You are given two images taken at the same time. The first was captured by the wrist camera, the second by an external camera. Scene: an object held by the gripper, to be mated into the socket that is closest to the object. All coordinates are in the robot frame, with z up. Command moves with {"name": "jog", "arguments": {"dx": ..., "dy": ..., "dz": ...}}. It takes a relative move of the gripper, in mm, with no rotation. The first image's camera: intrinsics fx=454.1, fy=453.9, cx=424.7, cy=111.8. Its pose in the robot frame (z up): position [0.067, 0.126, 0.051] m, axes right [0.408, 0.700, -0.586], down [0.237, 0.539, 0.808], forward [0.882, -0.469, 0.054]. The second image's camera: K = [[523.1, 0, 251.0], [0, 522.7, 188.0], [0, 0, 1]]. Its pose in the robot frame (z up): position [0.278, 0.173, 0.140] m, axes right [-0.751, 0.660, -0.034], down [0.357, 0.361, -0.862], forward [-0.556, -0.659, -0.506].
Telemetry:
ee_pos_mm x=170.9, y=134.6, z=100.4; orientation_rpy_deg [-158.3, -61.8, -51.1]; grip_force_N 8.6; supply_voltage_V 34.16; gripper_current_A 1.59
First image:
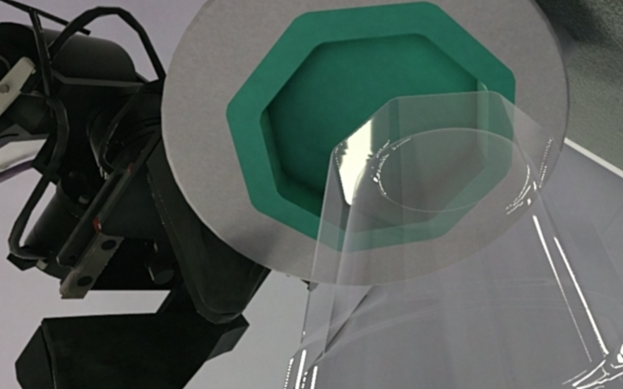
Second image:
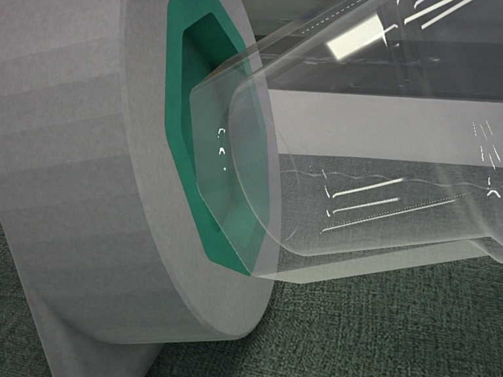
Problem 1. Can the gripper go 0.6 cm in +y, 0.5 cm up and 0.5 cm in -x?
{"name": "jog", "arguments": {"dx": -5.0, "dy": 6.0, "dz": 5.0}}

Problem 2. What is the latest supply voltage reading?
34.16 V
